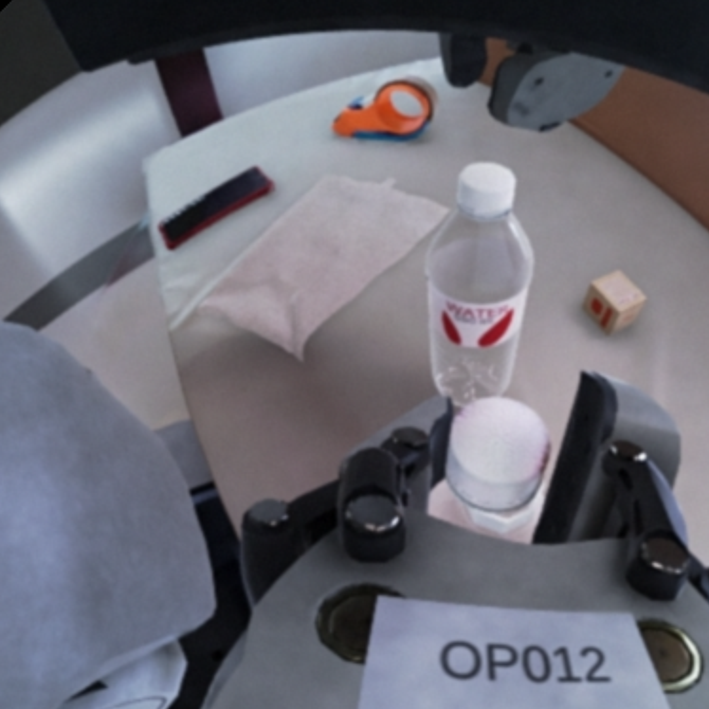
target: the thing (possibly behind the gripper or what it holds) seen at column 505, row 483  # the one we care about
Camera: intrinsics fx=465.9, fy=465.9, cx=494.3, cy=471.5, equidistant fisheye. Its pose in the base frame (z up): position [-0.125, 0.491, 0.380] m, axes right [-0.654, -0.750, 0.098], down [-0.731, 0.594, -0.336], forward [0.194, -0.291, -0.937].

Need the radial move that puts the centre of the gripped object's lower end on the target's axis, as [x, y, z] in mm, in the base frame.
[-5.9, -0.5, 0.0]
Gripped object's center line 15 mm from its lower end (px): x=500, y=445

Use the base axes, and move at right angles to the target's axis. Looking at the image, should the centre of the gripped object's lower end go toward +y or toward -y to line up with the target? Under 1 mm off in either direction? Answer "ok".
ok
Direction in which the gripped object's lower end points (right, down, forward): [-0.13, 0.46, 0.88]
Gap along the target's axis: 3.7 mm

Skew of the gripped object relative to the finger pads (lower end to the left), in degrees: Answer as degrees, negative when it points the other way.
0

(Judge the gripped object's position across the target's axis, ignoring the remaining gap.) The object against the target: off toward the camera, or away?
away
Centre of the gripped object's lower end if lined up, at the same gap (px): x=506, y=479

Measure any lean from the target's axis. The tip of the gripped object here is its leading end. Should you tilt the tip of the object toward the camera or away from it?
away

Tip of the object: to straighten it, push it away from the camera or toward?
Away
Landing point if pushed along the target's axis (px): x=492, y=471
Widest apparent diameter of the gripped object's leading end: 100 px
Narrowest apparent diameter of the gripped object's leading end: 87 px
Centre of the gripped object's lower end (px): x=493, y=468
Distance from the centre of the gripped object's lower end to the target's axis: 5.9 mm
